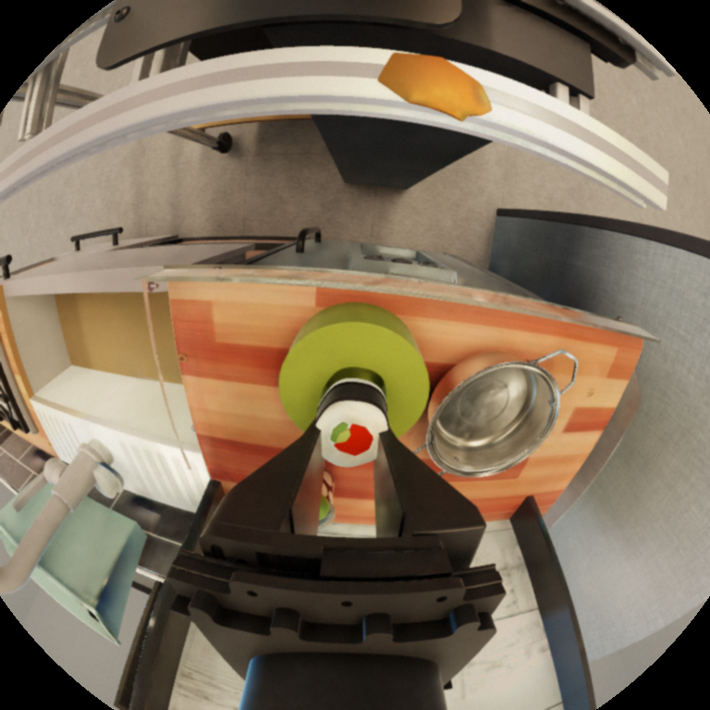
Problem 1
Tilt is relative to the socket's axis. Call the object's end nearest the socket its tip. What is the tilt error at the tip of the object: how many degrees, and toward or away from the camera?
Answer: 11° away from the camera
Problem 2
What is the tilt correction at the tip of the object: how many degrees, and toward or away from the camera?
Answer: 11° toward the camera
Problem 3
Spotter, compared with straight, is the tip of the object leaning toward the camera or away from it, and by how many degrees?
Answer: Away from the camera, 11°
